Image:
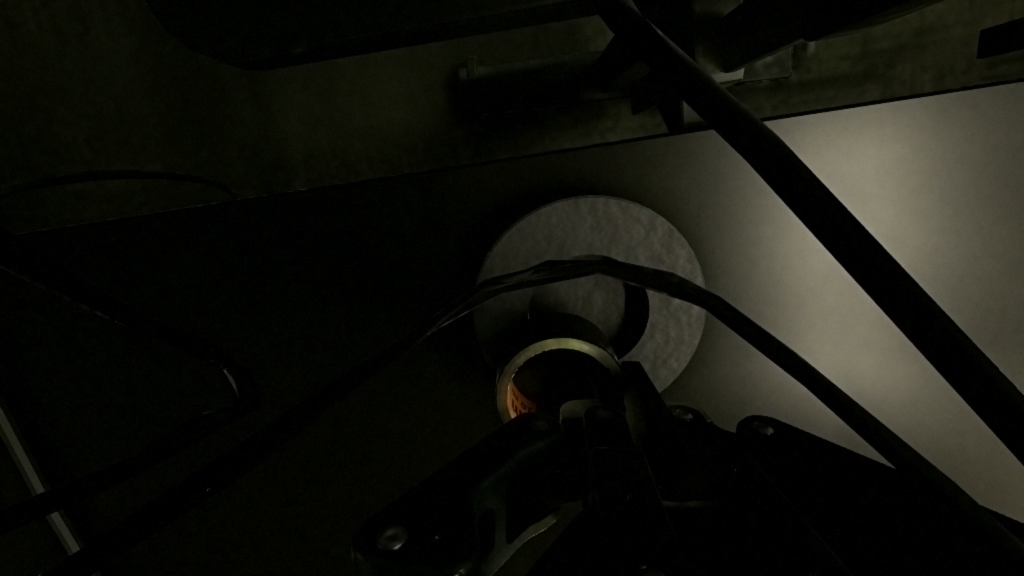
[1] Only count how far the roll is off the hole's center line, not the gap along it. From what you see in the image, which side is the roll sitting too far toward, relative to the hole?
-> The left
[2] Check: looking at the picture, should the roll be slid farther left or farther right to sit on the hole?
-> Farther right
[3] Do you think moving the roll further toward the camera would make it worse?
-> No
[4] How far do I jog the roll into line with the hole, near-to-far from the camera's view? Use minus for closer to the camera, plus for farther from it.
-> -17.9 mm
